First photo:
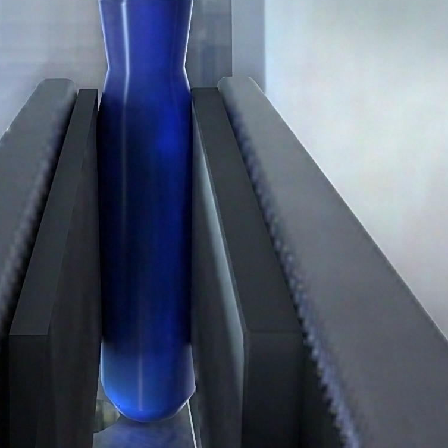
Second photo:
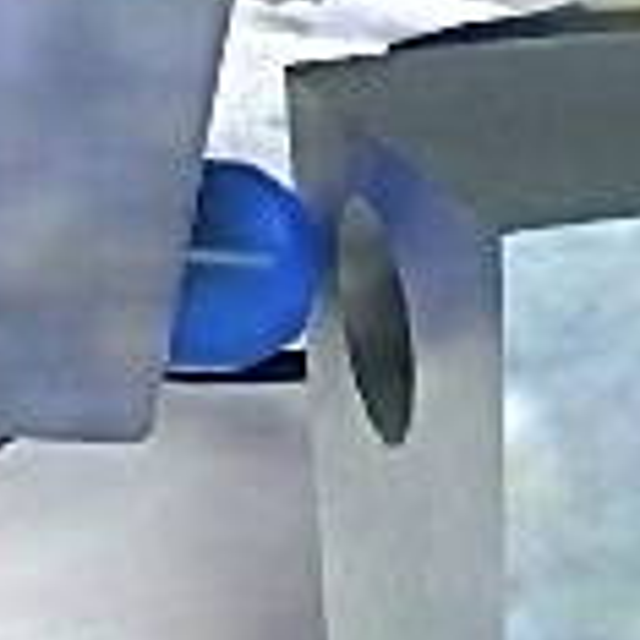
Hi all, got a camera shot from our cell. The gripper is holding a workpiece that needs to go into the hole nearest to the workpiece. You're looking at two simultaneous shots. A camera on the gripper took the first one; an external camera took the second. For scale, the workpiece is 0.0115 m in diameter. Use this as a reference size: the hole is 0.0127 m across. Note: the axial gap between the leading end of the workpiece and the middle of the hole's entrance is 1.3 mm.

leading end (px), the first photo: (149, 402)
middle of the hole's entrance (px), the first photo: (67, 415)
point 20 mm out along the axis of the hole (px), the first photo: (63, 252)
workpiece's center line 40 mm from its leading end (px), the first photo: (147, 76)
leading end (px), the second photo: (295, 271)
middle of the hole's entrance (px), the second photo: (373, 322)
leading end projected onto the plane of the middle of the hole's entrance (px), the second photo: (319, 267)
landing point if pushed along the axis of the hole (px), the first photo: (149, 413)
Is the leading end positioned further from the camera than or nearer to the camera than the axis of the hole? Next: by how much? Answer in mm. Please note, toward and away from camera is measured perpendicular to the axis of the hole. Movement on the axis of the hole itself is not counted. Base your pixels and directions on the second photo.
further, 9 mm
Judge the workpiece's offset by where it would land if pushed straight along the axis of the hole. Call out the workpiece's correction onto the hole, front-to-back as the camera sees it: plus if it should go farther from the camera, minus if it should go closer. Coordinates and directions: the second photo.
-9 mm
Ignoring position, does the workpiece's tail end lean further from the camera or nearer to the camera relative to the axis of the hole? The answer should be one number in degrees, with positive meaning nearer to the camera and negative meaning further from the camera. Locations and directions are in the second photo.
+5
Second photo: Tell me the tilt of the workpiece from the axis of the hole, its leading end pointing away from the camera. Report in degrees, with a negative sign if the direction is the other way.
+5
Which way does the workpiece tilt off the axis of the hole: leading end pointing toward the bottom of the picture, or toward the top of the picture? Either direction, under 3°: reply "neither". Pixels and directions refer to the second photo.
down
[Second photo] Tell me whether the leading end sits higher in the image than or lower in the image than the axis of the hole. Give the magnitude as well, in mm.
higher, 3 mm
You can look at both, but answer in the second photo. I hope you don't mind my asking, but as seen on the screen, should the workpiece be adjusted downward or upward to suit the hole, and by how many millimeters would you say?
Downward, 3 mm
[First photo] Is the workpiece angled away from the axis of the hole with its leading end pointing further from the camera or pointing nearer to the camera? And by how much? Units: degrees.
further, 13°
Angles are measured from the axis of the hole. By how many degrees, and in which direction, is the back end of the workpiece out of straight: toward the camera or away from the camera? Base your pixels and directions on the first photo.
13°, toward the camera
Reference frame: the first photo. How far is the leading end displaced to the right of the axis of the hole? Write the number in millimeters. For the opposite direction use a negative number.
+10
